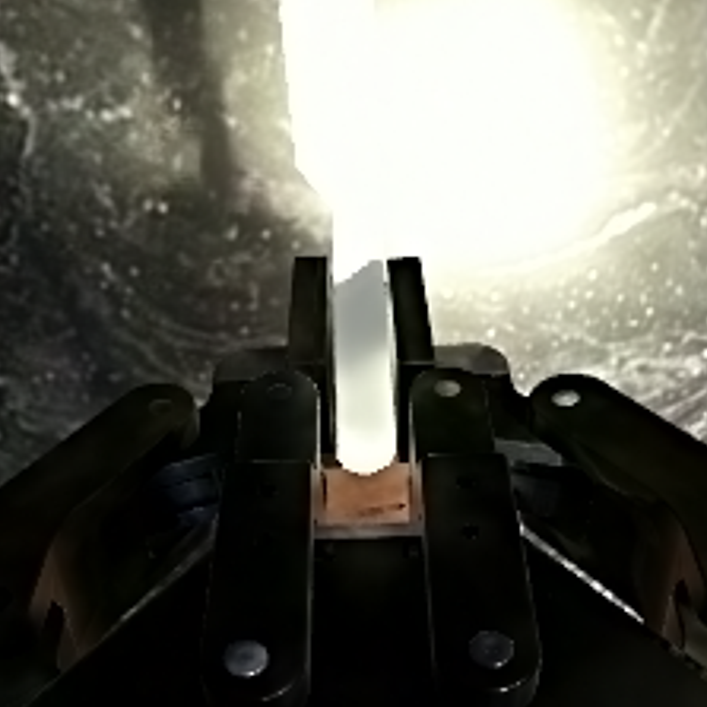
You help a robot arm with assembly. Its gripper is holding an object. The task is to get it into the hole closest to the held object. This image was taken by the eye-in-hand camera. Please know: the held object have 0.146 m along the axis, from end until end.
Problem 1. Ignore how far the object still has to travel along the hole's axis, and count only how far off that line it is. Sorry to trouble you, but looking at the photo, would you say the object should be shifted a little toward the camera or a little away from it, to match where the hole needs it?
toward

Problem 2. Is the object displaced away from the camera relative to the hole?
Yes

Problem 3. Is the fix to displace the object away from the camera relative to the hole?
No
